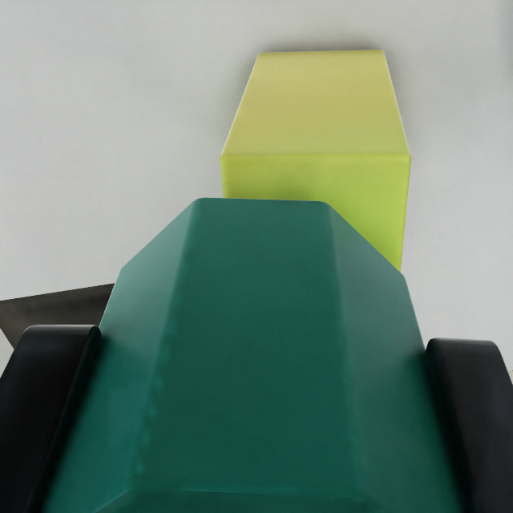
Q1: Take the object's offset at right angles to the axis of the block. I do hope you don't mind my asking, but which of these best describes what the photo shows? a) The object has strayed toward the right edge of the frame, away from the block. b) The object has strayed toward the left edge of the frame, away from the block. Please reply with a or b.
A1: b
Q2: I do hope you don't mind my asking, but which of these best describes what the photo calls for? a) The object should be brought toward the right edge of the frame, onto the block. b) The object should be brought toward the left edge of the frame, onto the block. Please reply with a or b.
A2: a
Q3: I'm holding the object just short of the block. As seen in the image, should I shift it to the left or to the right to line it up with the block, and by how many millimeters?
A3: To the right, 6.3 mm
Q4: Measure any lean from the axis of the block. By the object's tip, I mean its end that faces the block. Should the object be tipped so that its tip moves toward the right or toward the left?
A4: Its tip should move toward the right.
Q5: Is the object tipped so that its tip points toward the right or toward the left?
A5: Its tip points toward the left.
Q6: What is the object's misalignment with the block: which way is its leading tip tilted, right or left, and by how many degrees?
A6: Left, 4.1 degrees
